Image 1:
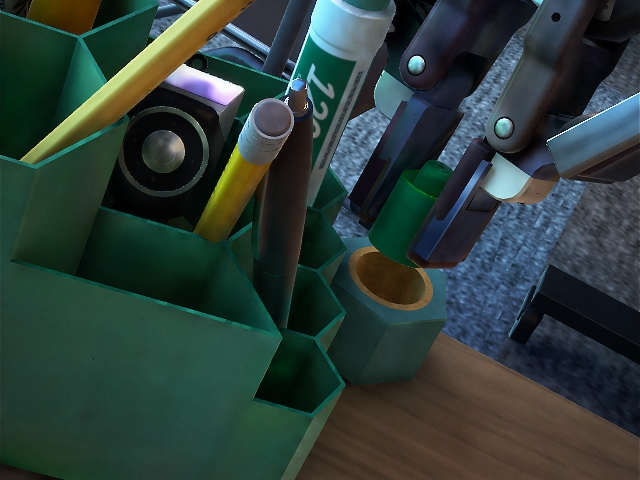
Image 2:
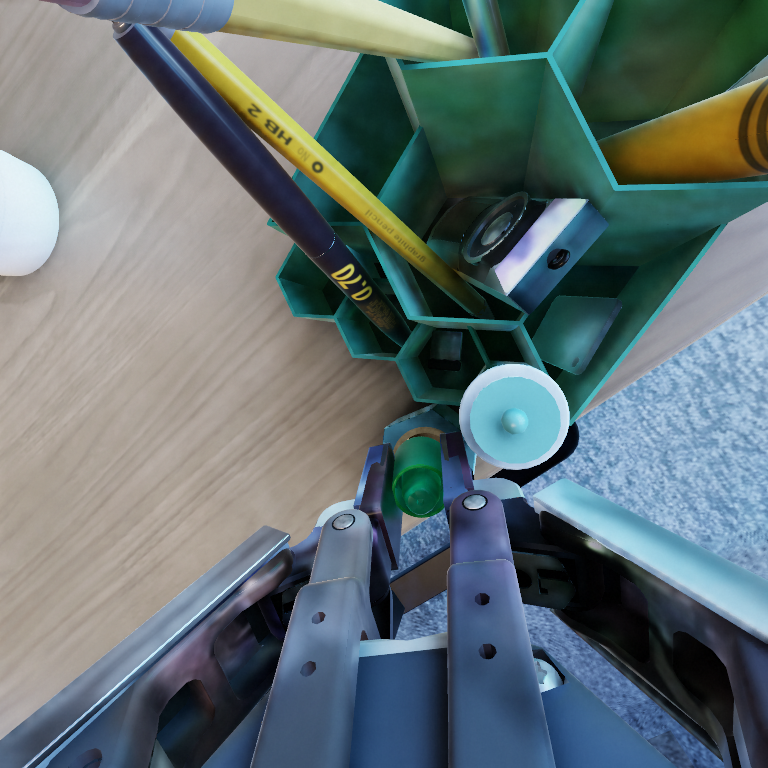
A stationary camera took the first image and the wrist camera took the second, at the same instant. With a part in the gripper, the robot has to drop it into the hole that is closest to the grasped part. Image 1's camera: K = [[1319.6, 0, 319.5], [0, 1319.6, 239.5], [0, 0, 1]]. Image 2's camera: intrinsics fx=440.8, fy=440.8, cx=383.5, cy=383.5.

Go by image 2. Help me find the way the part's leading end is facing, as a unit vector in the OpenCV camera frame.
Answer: [0.09, -0.25, 0.96]
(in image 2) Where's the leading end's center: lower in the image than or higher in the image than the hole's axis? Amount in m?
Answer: higher, 0.0026 m
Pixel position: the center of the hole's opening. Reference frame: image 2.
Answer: (426, 461)
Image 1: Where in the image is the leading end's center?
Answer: (399, 249)
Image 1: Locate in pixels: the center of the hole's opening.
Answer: (391, 277)
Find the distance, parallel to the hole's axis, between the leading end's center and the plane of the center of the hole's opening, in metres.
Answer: 0.0114 m
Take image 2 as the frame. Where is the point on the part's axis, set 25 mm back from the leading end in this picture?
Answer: (420, 499)
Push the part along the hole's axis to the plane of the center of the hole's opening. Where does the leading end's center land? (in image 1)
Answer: (383, 278)
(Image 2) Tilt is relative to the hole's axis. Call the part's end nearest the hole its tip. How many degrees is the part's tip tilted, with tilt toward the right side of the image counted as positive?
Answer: -9°
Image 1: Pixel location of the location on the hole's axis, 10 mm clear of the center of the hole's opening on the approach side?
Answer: (404, 252)
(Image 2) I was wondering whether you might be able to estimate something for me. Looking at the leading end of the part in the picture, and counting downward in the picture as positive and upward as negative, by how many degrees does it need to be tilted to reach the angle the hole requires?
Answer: +10°
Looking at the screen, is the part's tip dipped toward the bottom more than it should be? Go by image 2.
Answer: No
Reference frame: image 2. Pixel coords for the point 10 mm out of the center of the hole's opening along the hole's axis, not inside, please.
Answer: (421, 468)
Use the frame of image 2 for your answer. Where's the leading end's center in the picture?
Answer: (421, 462)
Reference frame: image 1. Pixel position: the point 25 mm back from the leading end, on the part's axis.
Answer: (438, 172)
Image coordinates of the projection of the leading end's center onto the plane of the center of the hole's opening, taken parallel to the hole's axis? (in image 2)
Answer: (426, 454)
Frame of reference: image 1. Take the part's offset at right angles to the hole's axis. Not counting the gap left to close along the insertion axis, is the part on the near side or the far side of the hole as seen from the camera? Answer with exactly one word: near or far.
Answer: near
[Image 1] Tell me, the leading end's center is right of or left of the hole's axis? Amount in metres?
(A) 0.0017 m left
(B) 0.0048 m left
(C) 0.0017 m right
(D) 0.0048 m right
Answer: A
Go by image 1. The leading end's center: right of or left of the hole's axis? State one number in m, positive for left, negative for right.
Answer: 0.0017
